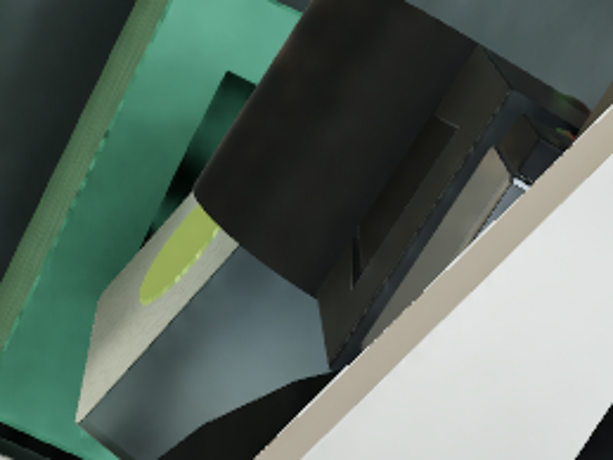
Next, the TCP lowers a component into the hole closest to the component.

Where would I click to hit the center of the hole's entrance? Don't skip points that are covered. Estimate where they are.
x=239, y=233

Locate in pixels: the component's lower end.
x=253, y=244

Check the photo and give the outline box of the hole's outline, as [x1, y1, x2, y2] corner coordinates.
[101, 68, 373, 399]

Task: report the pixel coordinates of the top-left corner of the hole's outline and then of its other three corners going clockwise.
x=224, y=68, x=373, y=140, x=254, y=399, x=101, y=329

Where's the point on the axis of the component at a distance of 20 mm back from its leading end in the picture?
x=258, y=302

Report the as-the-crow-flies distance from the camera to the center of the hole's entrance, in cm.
21.2 cm

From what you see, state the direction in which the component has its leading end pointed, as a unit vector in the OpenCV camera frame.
[0.01, -0.11, 0.99]

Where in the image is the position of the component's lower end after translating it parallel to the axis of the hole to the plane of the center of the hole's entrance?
x=241, y=229

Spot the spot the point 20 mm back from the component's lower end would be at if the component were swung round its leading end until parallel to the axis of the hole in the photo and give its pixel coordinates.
x=281, y=278

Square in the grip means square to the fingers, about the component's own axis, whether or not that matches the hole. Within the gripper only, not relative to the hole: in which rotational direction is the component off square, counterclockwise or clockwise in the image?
Clockwise

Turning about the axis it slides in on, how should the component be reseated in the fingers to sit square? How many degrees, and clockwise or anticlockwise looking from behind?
10 degrees anticlockwise

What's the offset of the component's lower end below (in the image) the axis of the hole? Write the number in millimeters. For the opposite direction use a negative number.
-0.5

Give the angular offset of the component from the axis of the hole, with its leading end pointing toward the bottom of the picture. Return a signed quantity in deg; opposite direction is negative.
-8

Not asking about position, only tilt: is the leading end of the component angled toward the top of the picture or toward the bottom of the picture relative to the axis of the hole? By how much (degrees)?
up, 8°

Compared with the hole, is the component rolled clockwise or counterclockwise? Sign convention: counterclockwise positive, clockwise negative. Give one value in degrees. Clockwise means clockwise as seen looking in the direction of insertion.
-14

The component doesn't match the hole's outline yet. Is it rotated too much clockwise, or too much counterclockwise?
It's rotated too much clockwise.

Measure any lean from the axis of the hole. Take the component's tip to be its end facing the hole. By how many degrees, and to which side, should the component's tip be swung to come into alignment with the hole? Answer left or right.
8 degrees, left

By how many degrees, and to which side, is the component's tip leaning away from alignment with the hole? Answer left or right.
8 degrees, right
